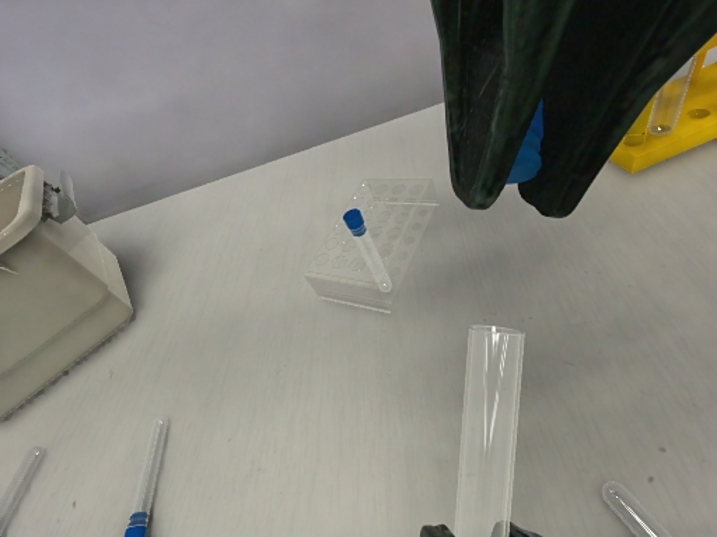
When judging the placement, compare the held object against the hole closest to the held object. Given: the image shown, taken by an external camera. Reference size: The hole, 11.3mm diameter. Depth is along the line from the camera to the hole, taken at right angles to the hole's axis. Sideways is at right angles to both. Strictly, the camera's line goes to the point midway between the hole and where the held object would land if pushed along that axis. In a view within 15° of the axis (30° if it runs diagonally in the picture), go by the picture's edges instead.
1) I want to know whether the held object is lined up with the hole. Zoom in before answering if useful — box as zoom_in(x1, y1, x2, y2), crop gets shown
zoom_in(380, 110, 630, 360)
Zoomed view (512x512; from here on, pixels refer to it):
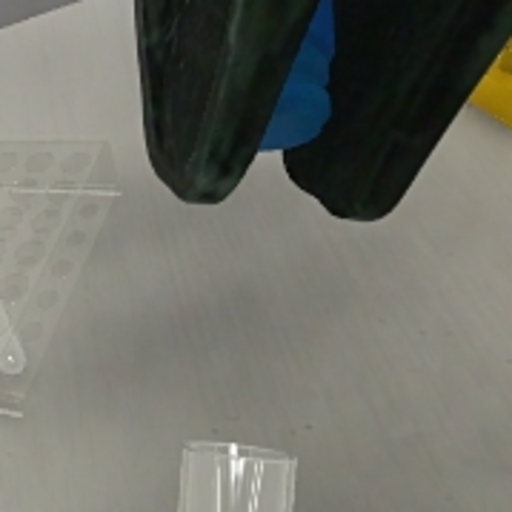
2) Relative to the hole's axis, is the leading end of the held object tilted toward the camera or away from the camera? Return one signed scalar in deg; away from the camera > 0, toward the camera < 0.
-8
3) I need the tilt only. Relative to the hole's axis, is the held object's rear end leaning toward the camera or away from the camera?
Away
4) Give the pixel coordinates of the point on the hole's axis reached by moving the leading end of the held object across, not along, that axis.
[261, 140]
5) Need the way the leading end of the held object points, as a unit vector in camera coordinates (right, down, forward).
[-0.05, 0.98, -0.18]
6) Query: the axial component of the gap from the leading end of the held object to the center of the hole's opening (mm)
35.2 mm
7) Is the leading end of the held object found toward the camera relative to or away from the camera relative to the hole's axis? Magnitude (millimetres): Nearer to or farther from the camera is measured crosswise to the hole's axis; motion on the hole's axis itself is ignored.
Can't tell exactly from this view: probably between 9.0 mm toward and 4.0 mm away. I'd look again from closer, or from another side.
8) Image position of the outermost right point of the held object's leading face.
[331, 127]
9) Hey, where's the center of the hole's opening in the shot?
[238, 450]
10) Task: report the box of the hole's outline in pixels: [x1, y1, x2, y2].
[185, 441, 293, 459]
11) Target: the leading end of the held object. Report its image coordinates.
[275, 133]
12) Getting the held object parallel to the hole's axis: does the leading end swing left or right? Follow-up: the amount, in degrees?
Left, 6 degrees
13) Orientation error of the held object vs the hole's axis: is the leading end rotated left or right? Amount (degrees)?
Right, 6 degrees
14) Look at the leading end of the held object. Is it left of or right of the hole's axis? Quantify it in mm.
Right, 1.3 mm
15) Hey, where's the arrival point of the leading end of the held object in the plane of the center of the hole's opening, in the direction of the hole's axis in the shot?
[251, 454]
